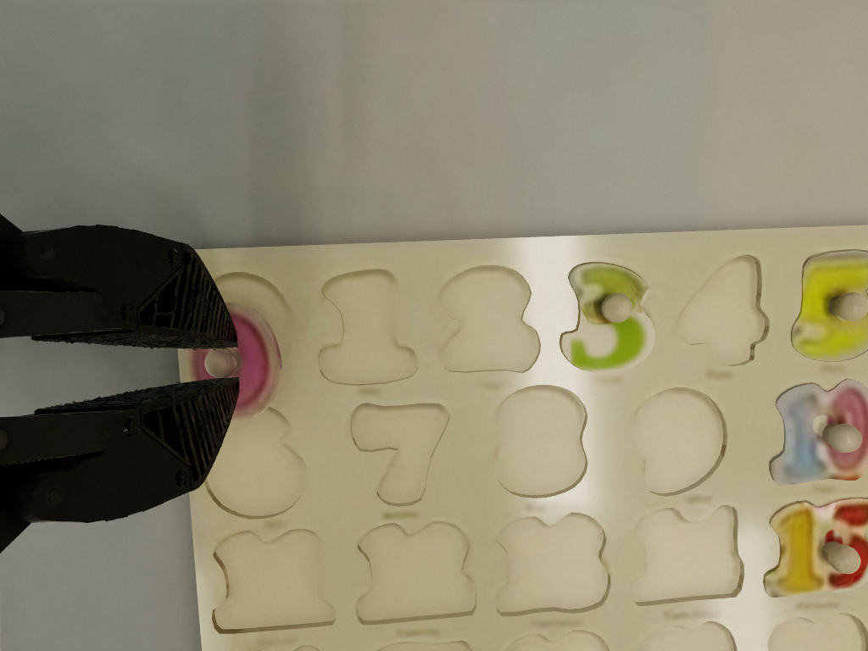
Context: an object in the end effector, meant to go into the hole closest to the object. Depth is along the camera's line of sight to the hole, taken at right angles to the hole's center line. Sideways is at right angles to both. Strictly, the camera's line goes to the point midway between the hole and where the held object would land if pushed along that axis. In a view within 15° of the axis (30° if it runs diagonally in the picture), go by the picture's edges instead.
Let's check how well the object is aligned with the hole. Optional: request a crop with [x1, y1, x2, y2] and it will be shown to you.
[40, 200, 350, 510]
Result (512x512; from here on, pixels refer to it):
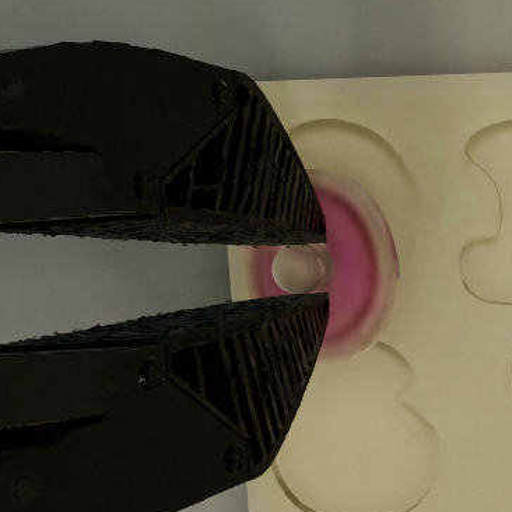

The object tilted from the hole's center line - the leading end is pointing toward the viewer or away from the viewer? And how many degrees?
Toward, 18°

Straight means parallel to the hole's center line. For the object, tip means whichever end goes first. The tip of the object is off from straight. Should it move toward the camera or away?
away

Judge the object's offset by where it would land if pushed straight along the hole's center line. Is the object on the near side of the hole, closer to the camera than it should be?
No

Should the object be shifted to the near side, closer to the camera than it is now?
Yes

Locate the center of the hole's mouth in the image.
(333, 214)

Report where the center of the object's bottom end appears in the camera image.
(321, 265)

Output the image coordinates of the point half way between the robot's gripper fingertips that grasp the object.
(307, 268)

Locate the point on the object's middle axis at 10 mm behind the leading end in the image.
(293, 273)

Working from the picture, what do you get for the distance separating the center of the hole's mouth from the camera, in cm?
22.5 cm

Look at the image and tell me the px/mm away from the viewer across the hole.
4.2

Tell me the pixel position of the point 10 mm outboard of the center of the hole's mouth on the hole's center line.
(319, 218)

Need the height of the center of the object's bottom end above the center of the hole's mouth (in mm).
7.7 mm

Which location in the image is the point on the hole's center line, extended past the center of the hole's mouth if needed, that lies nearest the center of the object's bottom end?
(322, 217)

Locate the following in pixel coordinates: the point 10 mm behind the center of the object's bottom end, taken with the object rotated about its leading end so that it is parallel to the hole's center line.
(307, 272)

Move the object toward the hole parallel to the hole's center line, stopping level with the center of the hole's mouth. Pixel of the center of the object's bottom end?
(332, 260)

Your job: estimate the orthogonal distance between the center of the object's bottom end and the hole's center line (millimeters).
11.1 mm
